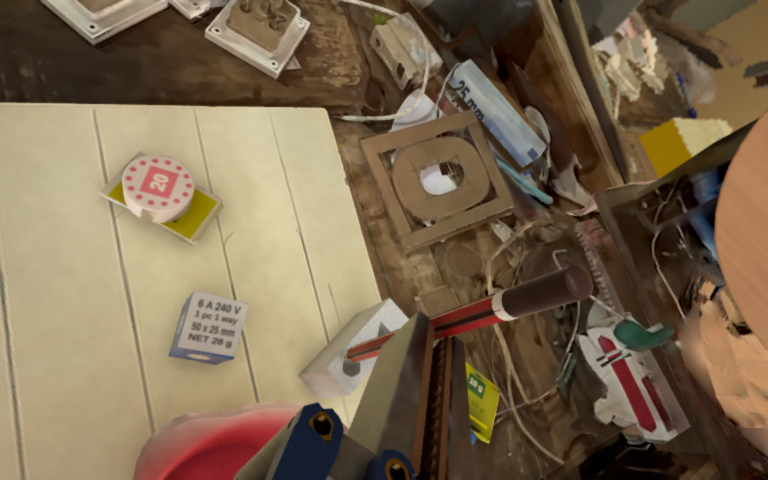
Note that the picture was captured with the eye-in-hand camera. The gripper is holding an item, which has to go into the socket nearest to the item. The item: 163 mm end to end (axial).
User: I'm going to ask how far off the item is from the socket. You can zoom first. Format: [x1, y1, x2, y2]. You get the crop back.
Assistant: [290, 310, 390, 410]
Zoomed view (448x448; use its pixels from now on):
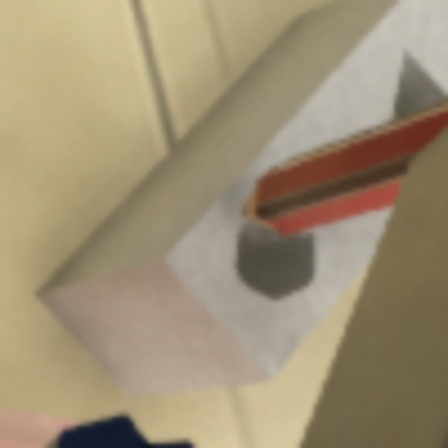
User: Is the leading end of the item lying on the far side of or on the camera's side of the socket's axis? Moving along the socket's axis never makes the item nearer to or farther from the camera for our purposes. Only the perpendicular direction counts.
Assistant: camera's side
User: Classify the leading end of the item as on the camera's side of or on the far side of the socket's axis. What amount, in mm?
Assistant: 3.3 mm to the camera's side
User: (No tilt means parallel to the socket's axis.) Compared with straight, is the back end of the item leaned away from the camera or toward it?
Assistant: Toward the camera
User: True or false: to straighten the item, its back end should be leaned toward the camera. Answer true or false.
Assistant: false
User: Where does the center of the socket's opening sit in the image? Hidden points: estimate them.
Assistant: (276, 253)
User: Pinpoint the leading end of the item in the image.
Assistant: (243, 212)
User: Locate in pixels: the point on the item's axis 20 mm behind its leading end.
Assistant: (300, 194)
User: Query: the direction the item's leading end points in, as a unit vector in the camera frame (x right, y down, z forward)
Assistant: [-0.39, 0.33, 0.86]
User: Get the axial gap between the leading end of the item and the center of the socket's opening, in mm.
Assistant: 0.9
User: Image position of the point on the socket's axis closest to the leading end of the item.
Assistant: (279, 252)
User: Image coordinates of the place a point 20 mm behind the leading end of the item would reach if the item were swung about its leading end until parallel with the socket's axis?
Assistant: (313, 191)
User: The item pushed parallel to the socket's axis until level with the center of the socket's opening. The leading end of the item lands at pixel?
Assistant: (240, 213)
